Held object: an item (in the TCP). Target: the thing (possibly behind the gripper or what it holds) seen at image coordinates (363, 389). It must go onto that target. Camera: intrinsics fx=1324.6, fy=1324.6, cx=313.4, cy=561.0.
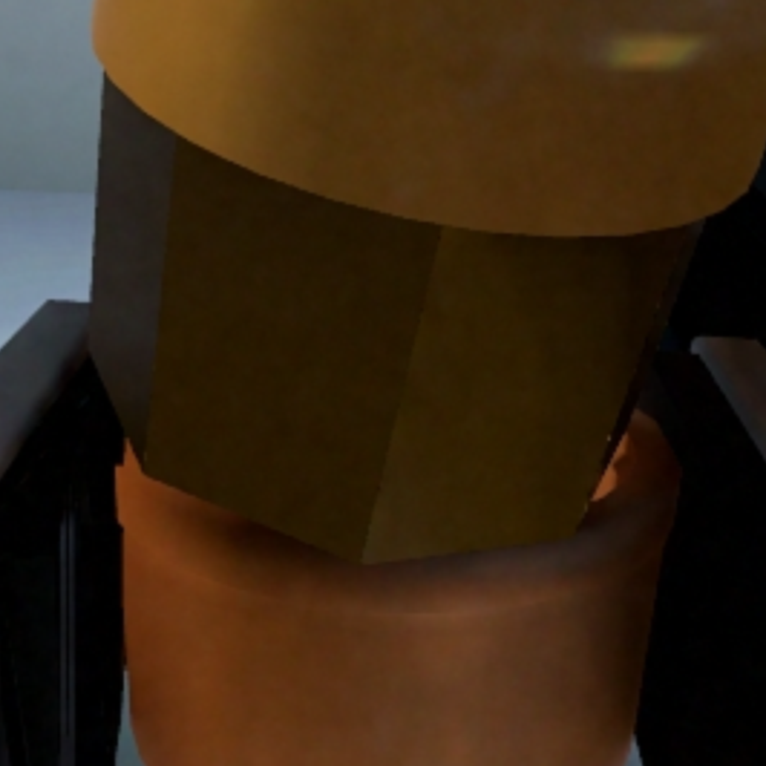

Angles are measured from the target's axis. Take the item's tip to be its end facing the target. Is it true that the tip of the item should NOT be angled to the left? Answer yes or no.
yes
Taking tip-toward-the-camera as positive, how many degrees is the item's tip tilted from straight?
-14 degrees
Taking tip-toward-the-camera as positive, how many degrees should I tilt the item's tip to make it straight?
14 degrees
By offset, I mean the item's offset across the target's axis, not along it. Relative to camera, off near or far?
Far
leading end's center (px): [392, 433]
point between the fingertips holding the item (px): [387, 475]
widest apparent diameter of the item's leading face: 572 px
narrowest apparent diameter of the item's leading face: 195 px
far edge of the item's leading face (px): [419, 355]
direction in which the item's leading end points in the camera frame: [0.02, -0.91, -0.42]
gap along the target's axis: 7 mm
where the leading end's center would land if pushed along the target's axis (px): [419, 323]
